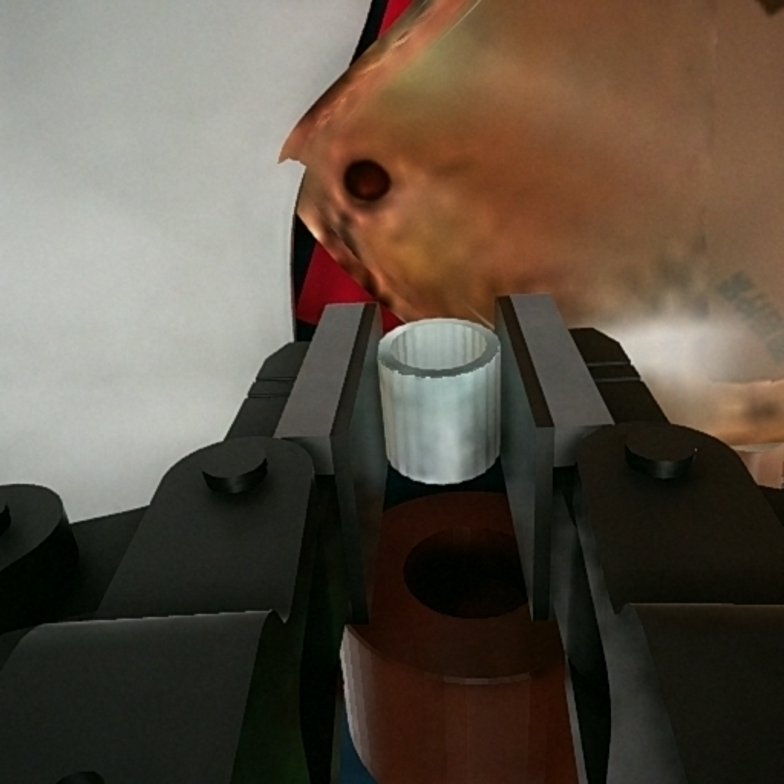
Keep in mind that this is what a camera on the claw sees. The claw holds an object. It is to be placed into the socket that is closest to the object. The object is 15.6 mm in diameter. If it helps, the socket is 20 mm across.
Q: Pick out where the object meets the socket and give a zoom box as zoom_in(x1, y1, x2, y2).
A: zoom_in(240, 210, 680, 650)
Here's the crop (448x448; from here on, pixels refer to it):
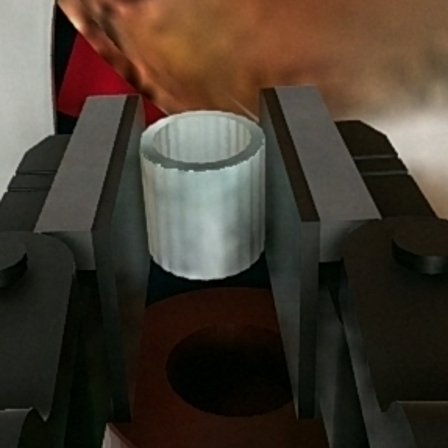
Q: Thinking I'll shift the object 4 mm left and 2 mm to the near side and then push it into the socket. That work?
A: Not yet. That move goes the wrong way. Swing the object's tail end 5.7 deg to the far side, pivoting on its leading end. Shift the object 4 mm right and 2 mm to the near side. Then push it straight in.
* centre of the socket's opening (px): x=235, y=366
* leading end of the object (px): x=206, y=245
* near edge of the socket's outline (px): x=237, y=417
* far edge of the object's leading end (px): x=206, y=212
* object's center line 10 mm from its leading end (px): x=203, y=182
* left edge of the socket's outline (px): x=165, y=366
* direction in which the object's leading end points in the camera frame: [0.07, 0.84, 0.53]
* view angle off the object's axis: 53.0 deg
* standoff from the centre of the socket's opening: 19 mm
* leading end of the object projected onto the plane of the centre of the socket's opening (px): x=209, y=357
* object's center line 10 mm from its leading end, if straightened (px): x=204, y=179
